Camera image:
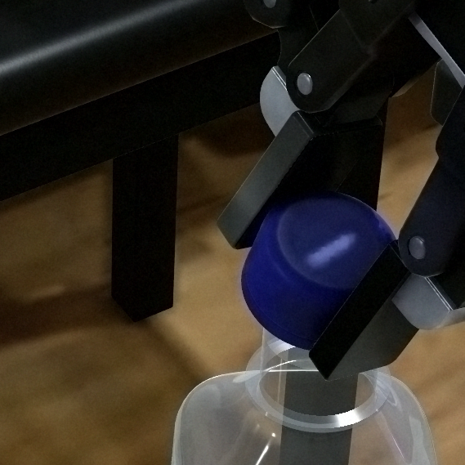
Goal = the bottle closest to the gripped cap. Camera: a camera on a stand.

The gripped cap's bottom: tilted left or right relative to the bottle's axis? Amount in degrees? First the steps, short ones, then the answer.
Bottom at (311, 292)
10 mm back along its center line: (324, 265)
If it were straight, that would be at (314, 257)
The difference has a component of 10.1 px right
At about 4.81 px/mm, that's 10.1 / 4.81 = 2.1 mm
Its top leans asin(2.1 / 10) = 12° that way, so its bottom points left
Answer: 12 deg left

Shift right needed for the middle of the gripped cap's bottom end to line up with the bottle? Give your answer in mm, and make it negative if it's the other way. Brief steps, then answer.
Bottom at (311, 292), bottle at (322, 329)
Gap along the axis ≈ 12.2 mm
Pushed straight on, it lands at (308, 333)
Its miss has a component of 14.1 px left
Scale that way ≈ 4.67 px/mm
Offset = 14.1 / 4.67 = 3.0 mm
Answer: 3.0

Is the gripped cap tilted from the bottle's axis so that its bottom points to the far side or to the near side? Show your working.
Bottom at (311, 292)
10 mm back along its center line: (324, 265)
If it were straight, that would be at (314, 257)
The difference has a component of 5.5 px to the near side
At about 3.24 px/mm, that's 5.5 / 3.24 = 1.7 mm
Its top leans asin(1.7 / 10) = 10° that way, so its bottom points to the far side
Answer: Far side

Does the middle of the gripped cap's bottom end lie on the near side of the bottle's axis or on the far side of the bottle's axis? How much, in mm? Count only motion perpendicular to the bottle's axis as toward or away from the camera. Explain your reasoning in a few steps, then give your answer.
Bottom at (311, 292), bottle at (322, 329)
Gap along the axis ≈ 12.2 mm
Pushed straight on, it lands at (308, 333)
Its miss has a component of 5.0 px to the near side
Scale that way ≈ 3.23 px/mm
Offset = 5.0 / 3.23 = 1.5 mm
Answer: 1.5 mm to the near side
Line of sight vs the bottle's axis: 46 deg
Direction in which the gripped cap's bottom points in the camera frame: [-0.18, 0.54, 0.82]
